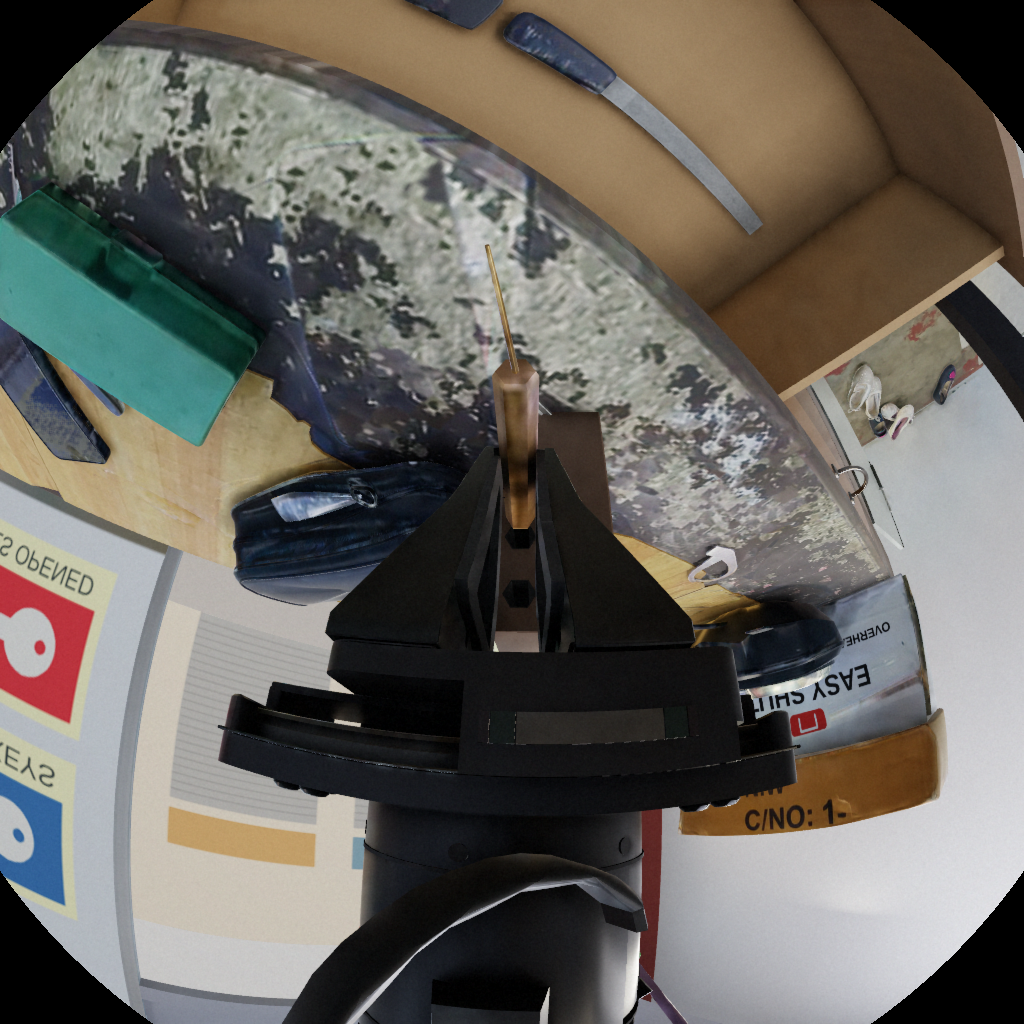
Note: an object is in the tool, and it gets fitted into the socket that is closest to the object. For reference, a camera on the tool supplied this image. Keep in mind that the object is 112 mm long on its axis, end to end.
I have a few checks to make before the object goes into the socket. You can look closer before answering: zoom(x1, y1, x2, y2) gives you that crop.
zoom(450, 420, 590, 560)
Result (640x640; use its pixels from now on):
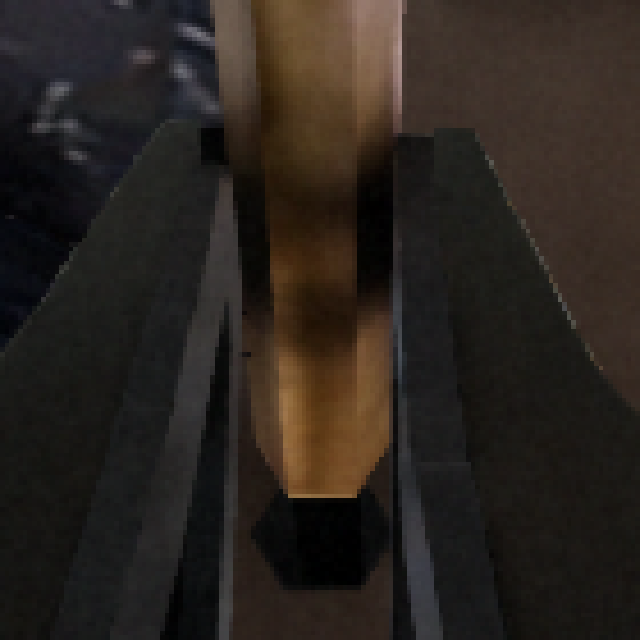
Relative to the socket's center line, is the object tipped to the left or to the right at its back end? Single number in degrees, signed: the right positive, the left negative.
1
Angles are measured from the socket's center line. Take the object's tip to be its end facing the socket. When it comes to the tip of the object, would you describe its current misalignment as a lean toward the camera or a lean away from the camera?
Away
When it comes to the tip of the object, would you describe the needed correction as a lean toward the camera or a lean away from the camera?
Toward
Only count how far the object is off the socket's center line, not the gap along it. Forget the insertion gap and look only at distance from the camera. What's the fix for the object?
Move it toward the camera.
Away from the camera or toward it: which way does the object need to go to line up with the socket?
toward
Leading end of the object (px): [322, 451]
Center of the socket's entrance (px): [323, 533]
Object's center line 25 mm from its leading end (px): [315, 301]
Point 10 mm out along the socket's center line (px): [318, 476]
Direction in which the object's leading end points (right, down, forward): [0.04, 0.45, 0.89]
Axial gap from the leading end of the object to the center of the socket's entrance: 9.9 mm
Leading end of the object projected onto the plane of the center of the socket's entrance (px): [327, 508]
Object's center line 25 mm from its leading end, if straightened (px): [309, 279]
